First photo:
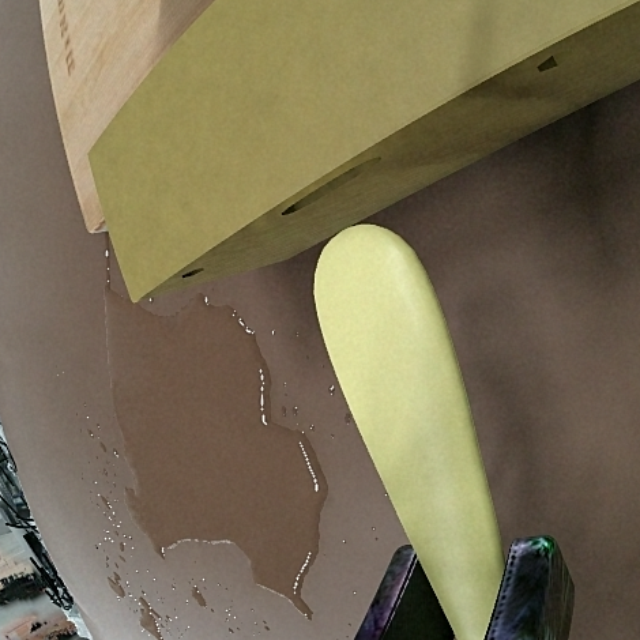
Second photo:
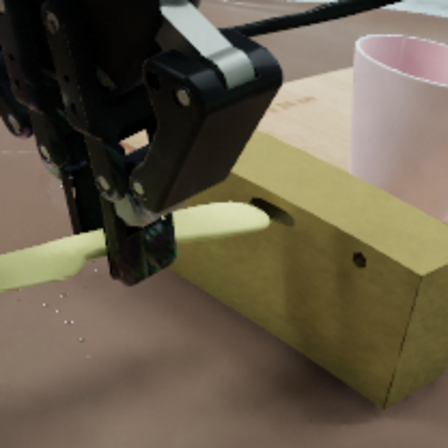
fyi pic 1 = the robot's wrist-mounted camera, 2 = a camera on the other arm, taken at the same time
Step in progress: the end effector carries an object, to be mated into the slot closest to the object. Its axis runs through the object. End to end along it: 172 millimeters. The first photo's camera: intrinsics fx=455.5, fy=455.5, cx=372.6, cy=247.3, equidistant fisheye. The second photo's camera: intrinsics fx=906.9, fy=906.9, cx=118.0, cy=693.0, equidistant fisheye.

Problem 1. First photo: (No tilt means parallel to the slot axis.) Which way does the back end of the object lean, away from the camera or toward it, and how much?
Toward the camera, 8 degrees.
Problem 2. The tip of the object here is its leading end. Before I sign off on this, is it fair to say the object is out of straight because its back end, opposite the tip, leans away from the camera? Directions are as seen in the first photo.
No
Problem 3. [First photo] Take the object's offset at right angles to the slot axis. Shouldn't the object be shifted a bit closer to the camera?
No
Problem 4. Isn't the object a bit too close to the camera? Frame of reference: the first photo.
Yes
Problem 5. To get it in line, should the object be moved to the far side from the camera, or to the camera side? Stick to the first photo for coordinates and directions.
To the far side from the camera, 2.7 mm.
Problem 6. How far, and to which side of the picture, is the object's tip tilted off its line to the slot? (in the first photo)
5° to the right
